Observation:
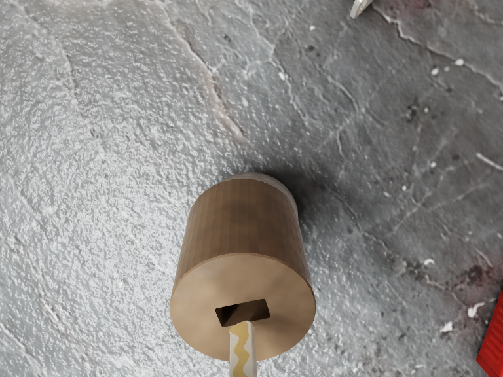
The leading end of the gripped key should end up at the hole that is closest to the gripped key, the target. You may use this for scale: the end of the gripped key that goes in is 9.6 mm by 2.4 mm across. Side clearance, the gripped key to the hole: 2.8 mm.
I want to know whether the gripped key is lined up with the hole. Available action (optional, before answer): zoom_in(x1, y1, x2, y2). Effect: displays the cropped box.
zoom_in(180, 247, 310, 377)
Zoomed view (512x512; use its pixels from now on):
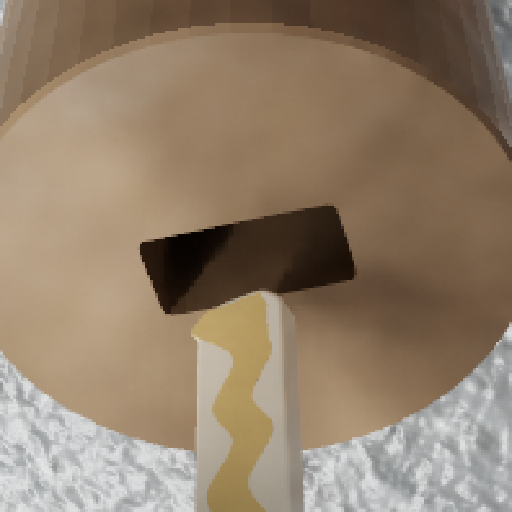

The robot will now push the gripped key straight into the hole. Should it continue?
Not yet. Turn the gripped key 11.8° clockwise, as seen from its back end. Then push it straight in.

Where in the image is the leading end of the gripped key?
(243, 306)

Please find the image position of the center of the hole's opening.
(248, 261)

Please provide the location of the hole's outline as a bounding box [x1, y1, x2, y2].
[135, 202, 359, 317]

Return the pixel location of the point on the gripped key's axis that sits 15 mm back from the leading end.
(245, 480)

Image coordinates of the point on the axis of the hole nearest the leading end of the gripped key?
(248, 306)

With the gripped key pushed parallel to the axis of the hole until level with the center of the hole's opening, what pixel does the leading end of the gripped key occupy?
(243, 261)

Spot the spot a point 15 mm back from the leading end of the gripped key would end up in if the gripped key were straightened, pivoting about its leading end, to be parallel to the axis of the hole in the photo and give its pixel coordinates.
(242, 481)
